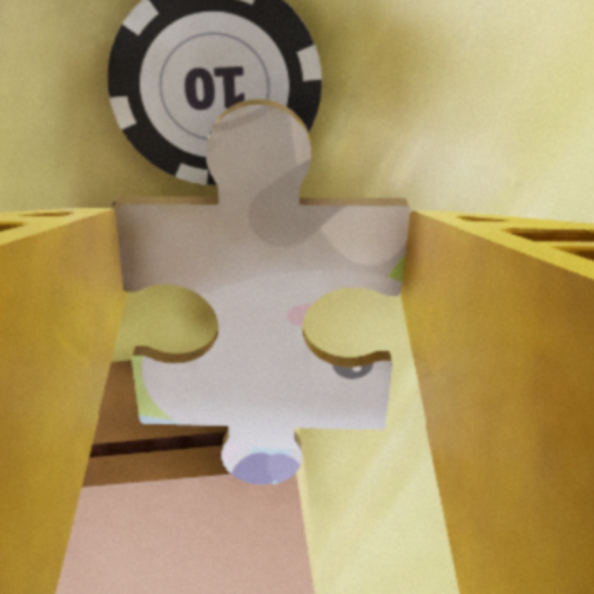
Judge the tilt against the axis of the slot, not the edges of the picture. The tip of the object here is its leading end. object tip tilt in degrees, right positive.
-7
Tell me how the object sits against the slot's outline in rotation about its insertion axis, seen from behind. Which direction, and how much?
Clockwise, 2 degrees
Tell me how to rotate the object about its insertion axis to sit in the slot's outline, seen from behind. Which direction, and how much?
Counterclockwise, 2 degrees
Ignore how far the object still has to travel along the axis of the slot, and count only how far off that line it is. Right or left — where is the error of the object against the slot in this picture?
Right
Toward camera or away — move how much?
18.1 mm away from the camera.
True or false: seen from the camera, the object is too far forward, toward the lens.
True
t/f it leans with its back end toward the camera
true
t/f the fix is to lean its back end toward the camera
false
